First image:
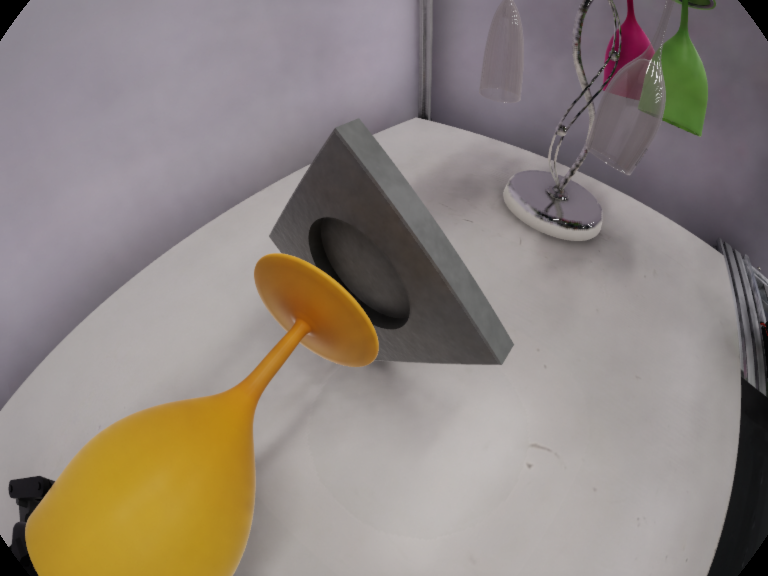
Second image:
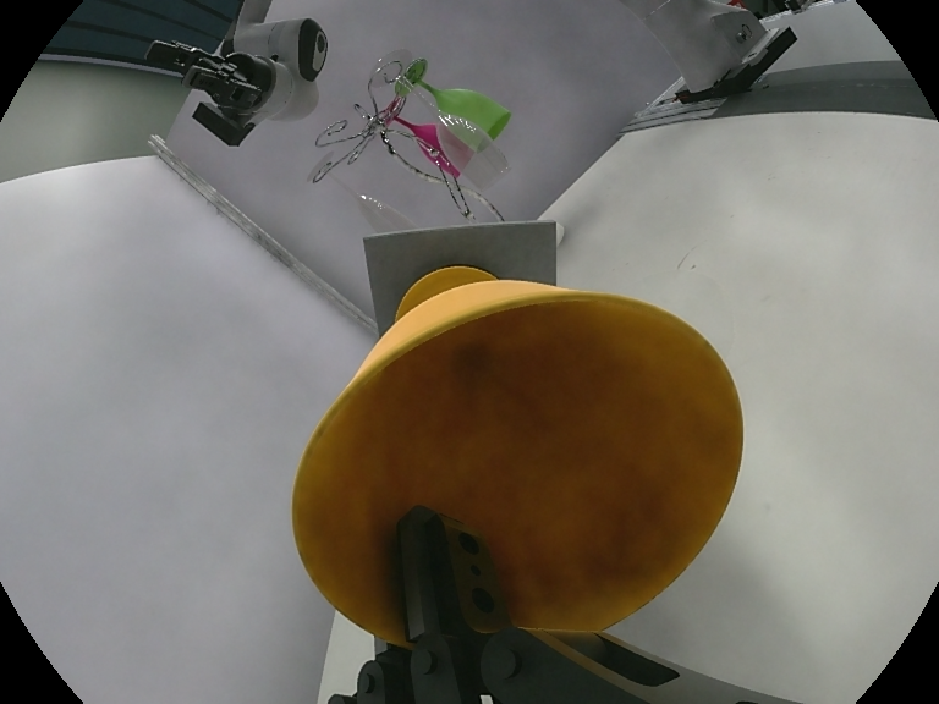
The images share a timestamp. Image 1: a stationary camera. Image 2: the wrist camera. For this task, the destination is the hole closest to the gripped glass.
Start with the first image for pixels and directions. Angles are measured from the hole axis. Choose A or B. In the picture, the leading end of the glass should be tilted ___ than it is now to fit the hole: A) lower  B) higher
A
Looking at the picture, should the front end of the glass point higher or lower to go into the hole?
lower
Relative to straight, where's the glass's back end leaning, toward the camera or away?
It's leaning toward the camera.
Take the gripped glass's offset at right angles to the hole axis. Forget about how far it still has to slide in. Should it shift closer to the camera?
No
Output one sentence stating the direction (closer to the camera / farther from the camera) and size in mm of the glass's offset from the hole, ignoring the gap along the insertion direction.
The glass is 6 mm closer to the camera.
